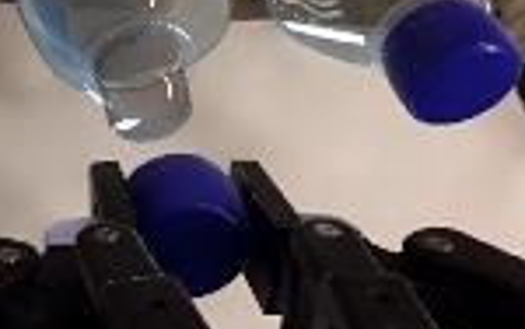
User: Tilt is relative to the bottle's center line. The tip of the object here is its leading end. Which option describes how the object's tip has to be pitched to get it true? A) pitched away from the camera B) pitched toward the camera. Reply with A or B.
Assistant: B

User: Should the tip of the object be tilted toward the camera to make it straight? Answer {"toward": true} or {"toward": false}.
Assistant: {"toward": true}

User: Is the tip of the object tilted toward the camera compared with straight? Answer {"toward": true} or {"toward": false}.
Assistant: {"toward": false}

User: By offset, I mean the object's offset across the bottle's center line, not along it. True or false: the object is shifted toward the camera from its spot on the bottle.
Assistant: False

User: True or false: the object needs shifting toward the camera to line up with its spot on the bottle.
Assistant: True
